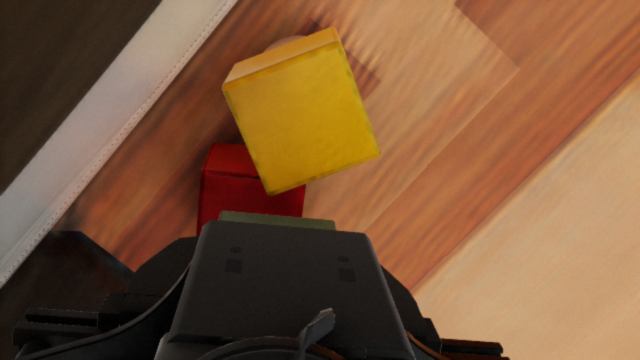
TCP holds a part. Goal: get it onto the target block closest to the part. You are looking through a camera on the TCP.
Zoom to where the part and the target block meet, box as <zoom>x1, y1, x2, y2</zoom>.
<zoom>110, 40, 430, 360</zoom>
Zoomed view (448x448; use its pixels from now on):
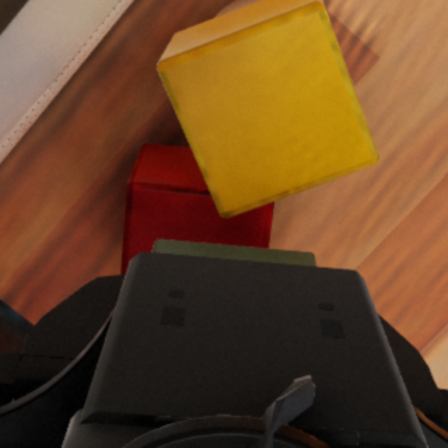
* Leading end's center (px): [228, 317]
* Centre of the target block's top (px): [194, 256]
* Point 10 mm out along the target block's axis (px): [191, 276]
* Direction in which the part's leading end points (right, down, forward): [-0.04, -0.33, 0.94]
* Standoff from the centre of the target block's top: 22 mm
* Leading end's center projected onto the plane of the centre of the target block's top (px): [231, 268]
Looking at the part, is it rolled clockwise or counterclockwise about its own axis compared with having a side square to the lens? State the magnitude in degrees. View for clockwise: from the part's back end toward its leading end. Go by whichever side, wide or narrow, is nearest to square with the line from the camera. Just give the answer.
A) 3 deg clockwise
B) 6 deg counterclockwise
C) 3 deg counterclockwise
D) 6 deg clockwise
A
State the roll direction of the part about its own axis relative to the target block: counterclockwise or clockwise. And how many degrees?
0 deg
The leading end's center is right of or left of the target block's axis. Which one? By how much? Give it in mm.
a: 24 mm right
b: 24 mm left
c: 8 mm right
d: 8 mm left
c
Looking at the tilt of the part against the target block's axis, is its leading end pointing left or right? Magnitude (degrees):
0 deg
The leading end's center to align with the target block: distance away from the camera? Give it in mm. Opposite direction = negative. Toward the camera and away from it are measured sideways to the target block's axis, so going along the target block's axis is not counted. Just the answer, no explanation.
-2
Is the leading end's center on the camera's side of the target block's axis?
No
